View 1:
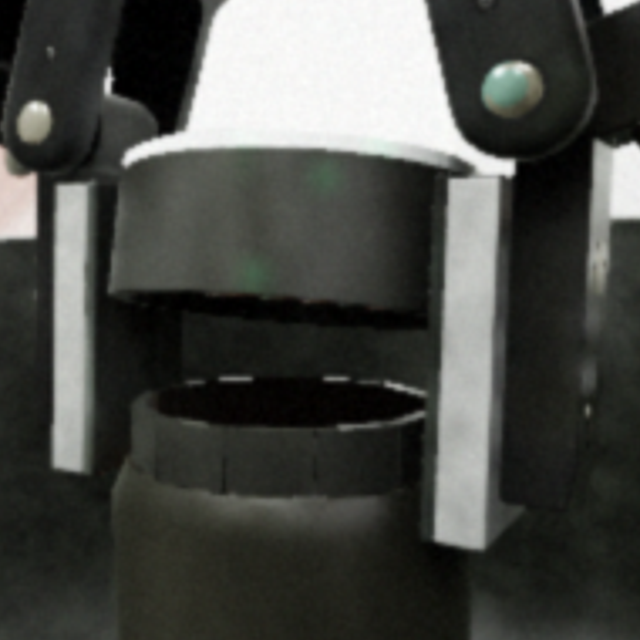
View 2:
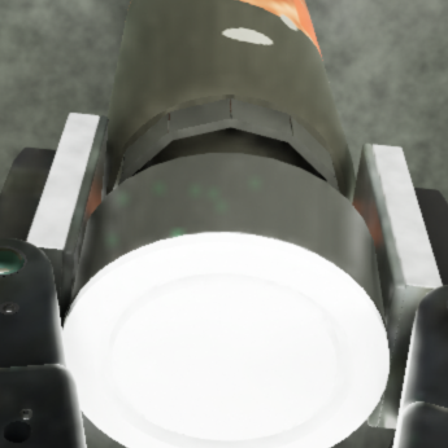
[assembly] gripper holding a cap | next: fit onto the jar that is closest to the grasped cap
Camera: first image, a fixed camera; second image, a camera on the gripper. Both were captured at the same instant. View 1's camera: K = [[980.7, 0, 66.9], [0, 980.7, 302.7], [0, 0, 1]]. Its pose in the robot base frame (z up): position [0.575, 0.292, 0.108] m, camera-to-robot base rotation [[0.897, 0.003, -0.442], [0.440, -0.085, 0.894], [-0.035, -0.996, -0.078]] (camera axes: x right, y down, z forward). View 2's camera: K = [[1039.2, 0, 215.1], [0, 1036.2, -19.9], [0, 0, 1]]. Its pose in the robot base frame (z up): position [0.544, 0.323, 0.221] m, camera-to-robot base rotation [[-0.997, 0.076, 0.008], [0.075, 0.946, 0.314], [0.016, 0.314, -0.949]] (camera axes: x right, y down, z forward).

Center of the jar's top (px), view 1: (282, 399)
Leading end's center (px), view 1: (284, 312)
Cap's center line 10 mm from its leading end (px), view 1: (291, 228)
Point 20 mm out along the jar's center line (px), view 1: (279, 230)
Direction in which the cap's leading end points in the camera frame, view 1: [-0.10, 0.99, -0.06]
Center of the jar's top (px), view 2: (227, 227)
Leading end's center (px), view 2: (226, 269)
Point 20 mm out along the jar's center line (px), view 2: (231, 311)
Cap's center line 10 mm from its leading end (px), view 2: (225, 325)
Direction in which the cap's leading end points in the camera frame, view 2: [0.03, -0.48, 0.87]
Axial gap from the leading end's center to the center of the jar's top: 10 mm
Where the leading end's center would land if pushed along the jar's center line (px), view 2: (225, 229)
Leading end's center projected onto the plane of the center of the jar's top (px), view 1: (285, 399)
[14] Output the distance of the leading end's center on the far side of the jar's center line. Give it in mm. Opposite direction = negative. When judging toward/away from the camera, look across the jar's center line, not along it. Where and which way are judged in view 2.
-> 0
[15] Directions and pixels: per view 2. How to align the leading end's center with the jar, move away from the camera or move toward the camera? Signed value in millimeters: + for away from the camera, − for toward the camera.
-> 0
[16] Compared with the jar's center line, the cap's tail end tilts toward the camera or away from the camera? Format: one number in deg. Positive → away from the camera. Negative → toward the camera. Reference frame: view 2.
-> 11
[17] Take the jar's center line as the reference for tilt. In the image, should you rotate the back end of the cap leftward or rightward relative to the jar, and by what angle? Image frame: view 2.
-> Rightward, 3°
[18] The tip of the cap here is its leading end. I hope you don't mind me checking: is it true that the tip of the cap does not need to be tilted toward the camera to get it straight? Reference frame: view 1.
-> Yes
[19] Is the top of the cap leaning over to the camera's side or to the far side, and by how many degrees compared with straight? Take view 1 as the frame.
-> To the far side, 9 degrees.
